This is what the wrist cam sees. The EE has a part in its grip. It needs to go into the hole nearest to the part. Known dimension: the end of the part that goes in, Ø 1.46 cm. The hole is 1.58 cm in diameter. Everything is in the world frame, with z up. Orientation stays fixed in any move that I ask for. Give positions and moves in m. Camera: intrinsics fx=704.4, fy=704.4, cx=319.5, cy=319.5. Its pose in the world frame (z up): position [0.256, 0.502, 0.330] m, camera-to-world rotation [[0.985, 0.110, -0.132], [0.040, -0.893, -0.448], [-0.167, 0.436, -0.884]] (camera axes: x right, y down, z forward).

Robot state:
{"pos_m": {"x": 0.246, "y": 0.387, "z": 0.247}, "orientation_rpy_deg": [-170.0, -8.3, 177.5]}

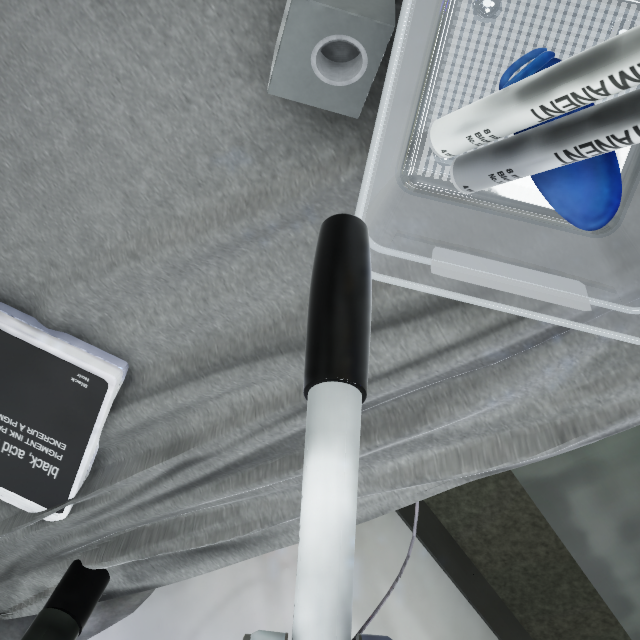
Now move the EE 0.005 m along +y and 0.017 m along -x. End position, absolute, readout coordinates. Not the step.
{"x": 0.229, "y": 0.392, "z": 0.247}
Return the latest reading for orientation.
[-170.0, -8.3, 177.5]
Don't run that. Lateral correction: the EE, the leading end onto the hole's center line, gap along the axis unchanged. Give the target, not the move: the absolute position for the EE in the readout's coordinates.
{"x": 0.241, "y": 0.386, "z": 0.247}
